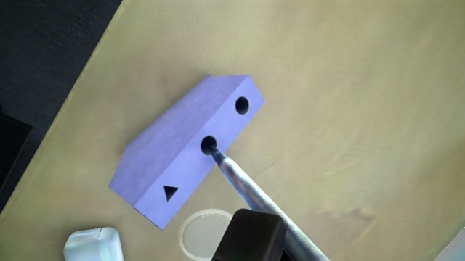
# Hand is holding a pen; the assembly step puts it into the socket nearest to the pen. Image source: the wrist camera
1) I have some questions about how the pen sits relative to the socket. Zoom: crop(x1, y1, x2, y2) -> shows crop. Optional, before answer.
crop(170, 90, 270, 190)
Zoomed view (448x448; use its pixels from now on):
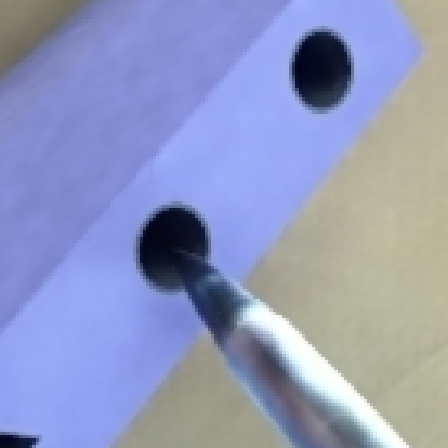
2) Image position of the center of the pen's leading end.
x=174, y=250
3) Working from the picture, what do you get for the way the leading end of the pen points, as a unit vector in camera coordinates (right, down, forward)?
[-0.39, -0.32, 0.86]
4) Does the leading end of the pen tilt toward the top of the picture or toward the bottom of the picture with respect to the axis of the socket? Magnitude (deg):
up, 16 degrees
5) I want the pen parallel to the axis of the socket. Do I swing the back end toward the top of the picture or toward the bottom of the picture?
up
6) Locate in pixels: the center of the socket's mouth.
x=173, y=248
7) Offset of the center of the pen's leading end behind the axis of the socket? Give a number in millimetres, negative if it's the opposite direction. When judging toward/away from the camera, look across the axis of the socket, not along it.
-0.5
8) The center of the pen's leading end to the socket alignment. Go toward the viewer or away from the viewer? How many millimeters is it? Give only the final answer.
away, 0.5 mm
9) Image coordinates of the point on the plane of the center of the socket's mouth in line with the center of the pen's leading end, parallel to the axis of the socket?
x=170, y=249
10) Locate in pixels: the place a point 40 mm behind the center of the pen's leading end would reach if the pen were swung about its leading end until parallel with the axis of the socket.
x=379, y=302
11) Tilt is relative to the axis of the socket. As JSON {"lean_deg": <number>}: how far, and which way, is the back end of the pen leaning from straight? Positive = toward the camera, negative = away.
{"lean_deg": 11}
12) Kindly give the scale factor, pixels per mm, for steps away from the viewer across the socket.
5.9
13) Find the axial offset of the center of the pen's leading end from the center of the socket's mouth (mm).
1.1 mm
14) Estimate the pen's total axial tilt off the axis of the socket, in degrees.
20 degrees
